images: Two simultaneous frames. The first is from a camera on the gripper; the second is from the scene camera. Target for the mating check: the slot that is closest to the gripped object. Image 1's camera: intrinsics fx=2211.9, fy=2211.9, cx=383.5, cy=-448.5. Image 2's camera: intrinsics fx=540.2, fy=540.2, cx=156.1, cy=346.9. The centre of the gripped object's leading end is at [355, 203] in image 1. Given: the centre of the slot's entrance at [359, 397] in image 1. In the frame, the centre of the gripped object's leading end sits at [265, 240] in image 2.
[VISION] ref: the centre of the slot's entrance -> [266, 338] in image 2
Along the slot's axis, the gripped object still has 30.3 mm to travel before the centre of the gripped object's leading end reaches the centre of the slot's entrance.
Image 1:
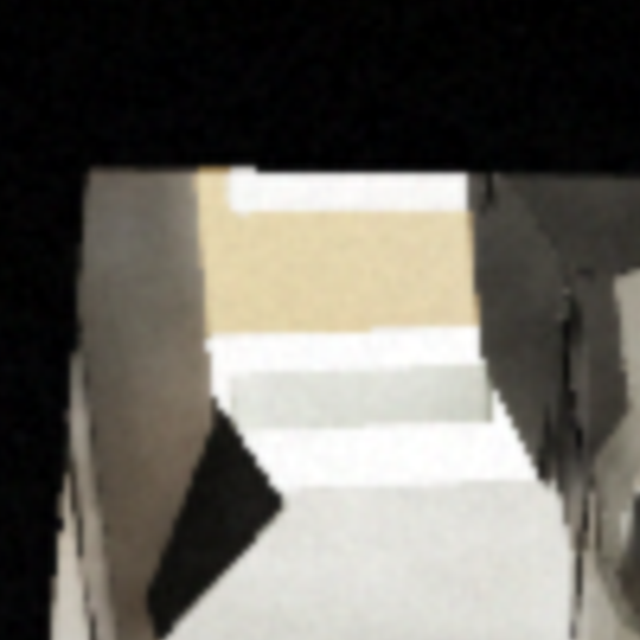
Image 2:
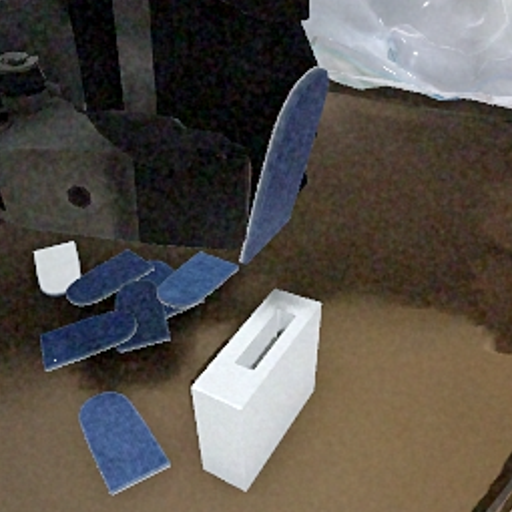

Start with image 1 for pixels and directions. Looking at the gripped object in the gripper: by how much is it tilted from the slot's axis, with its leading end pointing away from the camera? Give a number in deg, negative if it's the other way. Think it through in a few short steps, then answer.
If it were straight, the gripped object would be seen about 32° from end-on
It's seen about 46° from end-on
Its tail end leans 46 - 32 = 14° further from the camera, so its leading end points nearer to the camera
Answer: -14

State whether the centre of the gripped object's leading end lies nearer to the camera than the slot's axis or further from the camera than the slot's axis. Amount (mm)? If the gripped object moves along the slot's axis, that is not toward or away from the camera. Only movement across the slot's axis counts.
Nearer, 0.1 mm

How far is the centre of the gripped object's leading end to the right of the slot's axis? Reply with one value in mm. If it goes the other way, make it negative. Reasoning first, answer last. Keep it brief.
Leading end at [355, 203], slot at [359, 397]
Gap along the axis ≈ 30.3 mm
Pushed straight in, it lands at [363, 397]
Its miss has a component of 3.8 px to the right
Scale that way ≈ 11.54 px/mm
Offset = 3.8 / 11.54 = 0.3 mm
Answer: 0.3

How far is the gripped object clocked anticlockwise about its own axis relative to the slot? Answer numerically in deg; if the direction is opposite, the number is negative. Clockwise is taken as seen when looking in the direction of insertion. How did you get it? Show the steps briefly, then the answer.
Across its leading end, its midline runs from [229, 205] to [481, 201]
Matched to the slot, that would run from [229, 207] to [481, 200]
So it's rolled about 1° clockwise
Answer: -1

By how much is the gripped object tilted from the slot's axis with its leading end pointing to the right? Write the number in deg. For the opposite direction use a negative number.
-1
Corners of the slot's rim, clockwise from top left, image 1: [225, 372], [490, 362], [495, 422], [224, 433]
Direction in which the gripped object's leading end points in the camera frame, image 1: [0.01, 0.89, 0.46]
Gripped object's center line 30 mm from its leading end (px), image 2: [301, 111]
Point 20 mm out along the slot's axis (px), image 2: [266, 276]
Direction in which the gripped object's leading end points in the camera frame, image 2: [-0.05, 0.59, 0.80]
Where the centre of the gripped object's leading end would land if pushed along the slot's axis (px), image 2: [265, 339]

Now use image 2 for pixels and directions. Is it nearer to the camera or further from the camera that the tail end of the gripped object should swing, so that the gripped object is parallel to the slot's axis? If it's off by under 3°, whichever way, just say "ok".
Further

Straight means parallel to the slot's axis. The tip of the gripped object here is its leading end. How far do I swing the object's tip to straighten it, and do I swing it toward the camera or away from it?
8°, toward the camera
